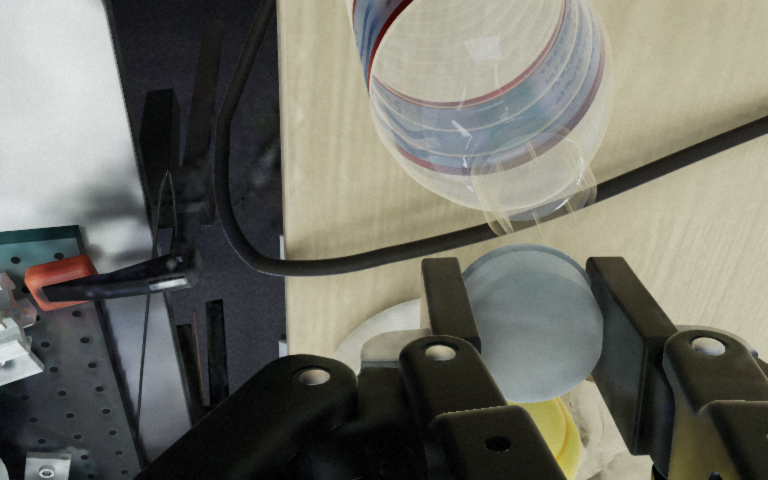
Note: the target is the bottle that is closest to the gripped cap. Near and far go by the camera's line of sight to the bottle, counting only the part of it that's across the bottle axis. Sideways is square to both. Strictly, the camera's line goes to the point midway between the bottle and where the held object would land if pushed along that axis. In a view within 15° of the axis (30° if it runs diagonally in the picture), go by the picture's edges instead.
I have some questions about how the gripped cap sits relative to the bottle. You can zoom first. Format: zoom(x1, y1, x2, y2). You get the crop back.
zoom(230, 90, 610, 470)
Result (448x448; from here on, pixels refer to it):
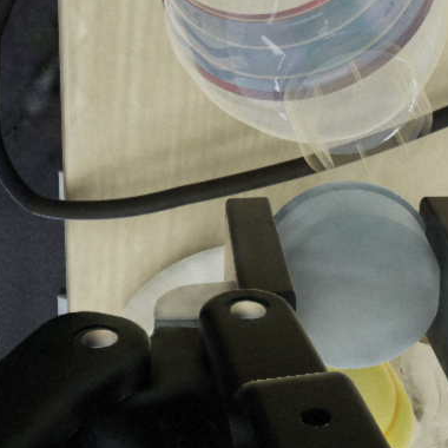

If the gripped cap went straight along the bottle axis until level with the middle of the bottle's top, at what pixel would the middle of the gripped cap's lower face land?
(302, 145)

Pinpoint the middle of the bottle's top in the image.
(367, 132)

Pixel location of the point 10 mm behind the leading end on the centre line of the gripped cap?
(354, 290)

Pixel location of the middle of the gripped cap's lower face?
(343, 262)

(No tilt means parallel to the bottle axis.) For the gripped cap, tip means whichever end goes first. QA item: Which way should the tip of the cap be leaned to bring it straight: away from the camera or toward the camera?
The tip should be leaned 21° toward the camera.

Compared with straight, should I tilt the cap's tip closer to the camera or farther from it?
Closer to the camera.

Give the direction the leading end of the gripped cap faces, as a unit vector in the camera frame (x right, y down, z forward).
[-0.02, -0.37, 0.93]

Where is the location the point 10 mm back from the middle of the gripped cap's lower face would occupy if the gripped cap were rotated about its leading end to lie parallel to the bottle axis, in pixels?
(359, 307)

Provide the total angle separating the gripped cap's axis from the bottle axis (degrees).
21
